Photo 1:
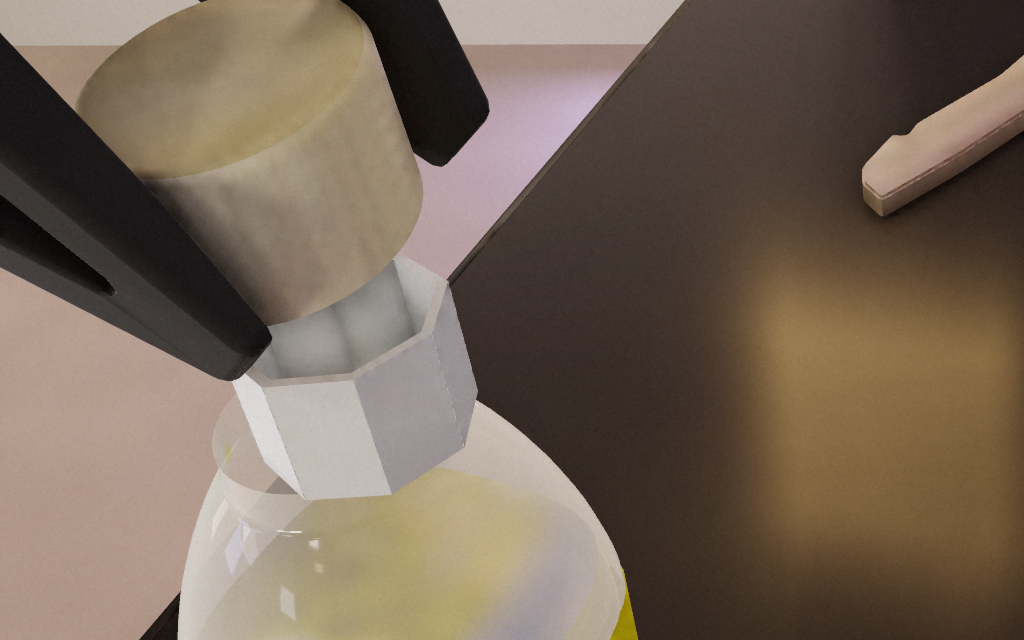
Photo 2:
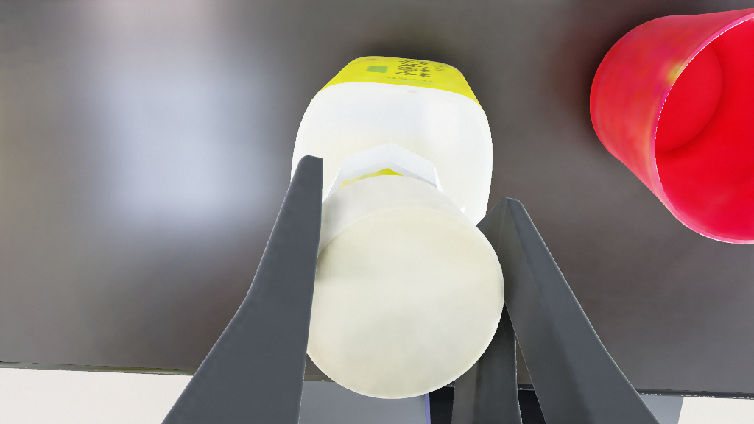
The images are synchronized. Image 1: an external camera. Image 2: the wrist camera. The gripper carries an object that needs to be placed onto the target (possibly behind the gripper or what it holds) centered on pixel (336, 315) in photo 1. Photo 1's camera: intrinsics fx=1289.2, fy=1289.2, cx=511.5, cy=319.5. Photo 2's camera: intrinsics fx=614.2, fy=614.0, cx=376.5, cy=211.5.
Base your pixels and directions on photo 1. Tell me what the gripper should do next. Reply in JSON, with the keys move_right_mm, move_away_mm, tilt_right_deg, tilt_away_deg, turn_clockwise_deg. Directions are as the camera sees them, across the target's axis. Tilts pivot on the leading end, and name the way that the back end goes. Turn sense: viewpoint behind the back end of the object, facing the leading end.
{"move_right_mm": 2.3, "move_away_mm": -0.4, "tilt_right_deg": 5, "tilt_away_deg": 10, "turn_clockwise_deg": 0}
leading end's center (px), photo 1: [282, 221]
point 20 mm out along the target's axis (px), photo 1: [287, 171]
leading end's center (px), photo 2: [385, 262]
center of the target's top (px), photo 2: [382, 226]
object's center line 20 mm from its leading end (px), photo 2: [403, 306]
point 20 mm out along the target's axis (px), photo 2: [377, 265]
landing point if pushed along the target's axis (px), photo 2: [388, 235]
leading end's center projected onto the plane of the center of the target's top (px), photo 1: [317, 319]
